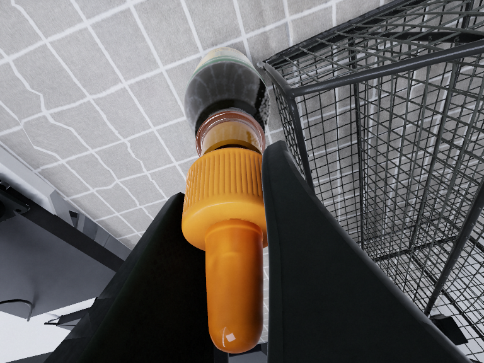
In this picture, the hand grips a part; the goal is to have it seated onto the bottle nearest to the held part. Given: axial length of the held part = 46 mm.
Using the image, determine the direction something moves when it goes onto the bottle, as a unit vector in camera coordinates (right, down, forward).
[-0.08, -0.61, 0.79]
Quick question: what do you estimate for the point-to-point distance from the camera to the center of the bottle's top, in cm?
7.9 cm
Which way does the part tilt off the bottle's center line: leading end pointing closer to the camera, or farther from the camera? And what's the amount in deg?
8 degrees closer
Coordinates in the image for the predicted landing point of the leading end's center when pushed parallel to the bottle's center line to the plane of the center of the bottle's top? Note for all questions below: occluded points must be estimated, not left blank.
(231,170)
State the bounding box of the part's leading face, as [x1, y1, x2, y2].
[186, 146, 277, 209]
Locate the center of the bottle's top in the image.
(232,169)
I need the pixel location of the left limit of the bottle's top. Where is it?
(199,171)
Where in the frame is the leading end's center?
(232,183)
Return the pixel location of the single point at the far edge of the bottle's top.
(234,193)
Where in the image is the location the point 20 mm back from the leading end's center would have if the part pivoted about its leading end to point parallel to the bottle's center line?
(235,228)
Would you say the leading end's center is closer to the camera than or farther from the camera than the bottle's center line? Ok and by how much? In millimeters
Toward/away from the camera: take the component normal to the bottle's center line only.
0.4 mm farther
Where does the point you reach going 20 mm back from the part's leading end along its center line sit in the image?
(234,234)
